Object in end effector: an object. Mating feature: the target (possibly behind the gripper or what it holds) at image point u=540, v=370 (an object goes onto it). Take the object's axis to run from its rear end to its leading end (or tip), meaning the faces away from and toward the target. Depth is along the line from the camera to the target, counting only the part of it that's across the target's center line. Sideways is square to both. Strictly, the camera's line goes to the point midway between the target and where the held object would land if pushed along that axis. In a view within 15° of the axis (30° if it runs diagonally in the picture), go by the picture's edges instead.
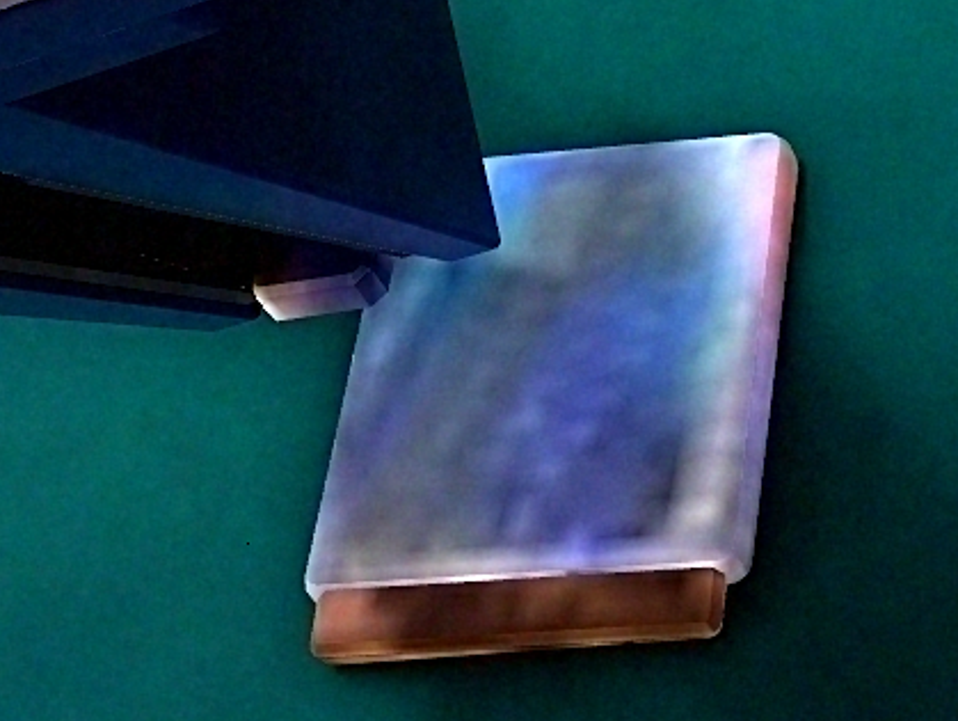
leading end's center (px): x=343, y=226
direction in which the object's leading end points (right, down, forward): [0.43, 0.47, 0.77]
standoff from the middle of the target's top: 13.2 mm
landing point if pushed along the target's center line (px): x=424, y=347

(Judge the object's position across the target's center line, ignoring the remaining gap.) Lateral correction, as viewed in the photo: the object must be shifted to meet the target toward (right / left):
Right

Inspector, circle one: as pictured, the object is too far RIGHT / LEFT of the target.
Left

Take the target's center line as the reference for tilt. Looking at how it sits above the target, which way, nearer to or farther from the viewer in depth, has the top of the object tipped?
Away from the viewer

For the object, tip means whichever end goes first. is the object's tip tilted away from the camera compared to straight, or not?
no

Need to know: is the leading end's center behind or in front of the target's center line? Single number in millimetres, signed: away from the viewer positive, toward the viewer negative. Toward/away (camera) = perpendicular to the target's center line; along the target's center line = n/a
7.3

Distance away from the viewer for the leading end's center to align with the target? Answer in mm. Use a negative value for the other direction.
-7.3
